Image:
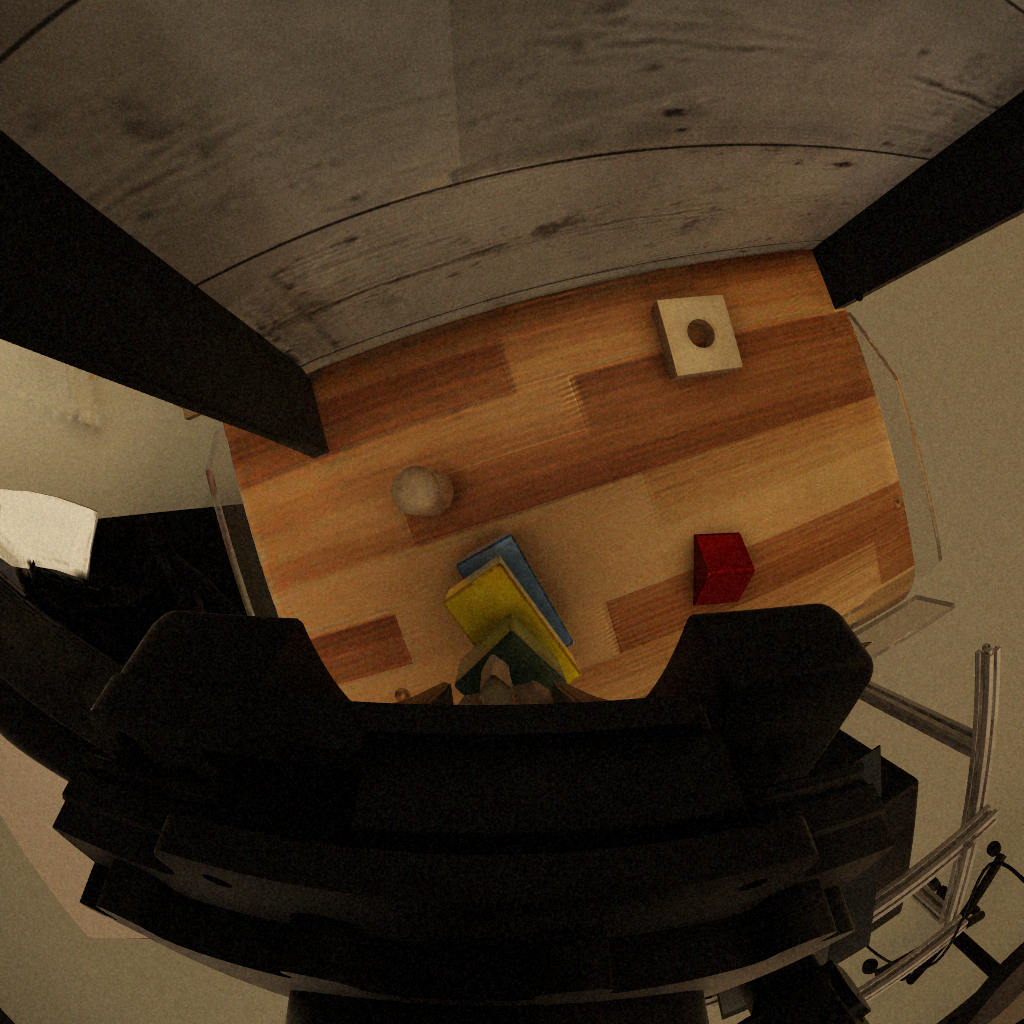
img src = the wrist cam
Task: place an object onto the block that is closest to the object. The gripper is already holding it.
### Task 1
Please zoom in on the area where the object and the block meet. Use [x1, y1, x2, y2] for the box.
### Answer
[410, 600, 630, 820]
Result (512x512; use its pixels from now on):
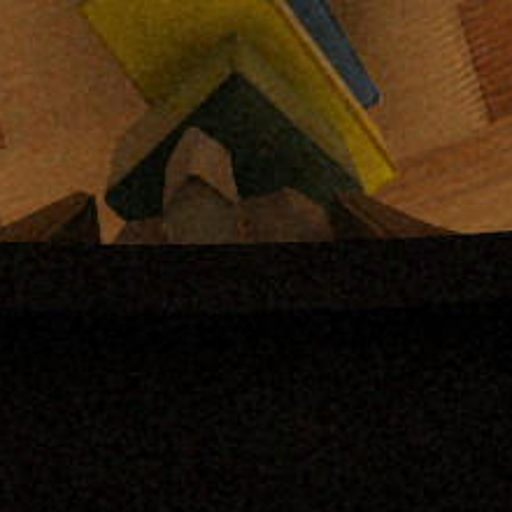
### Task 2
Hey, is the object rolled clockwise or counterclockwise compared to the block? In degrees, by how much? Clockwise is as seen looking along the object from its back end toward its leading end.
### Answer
12° counterclockwise
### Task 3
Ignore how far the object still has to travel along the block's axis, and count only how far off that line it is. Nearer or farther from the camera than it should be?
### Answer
farther
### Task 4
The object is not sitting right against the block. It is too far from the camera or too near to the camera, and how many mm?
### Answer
Too far from the camera, by 2.3 mm.
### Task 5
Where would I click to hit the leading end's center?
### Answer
[213, 233]
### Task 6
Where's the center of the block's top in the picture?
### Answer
[236, 200]
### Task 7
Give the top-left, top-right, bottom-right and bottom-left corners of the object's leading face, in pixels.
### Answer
[190, 123], [328, 206], [235, 337], [99, 258]
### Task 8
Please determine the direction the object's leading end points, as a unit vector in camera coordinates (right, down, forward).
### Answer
[-0.03, 0.04, 1.00]
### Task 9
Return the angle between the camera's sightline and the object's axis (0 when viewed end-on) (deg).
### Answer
19
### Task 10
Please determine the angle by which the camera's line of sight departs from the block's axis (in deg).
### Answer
21
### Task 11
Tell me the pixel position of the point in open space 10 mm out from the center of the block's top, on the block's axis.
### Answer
[238, 225]
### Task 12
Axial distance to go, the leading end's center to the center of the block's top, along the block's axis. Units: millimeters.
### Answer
6.9 mm
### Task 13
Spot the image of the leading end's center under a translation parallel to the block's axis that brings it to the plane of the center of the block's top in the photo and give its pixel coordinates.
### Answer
[212, 216]
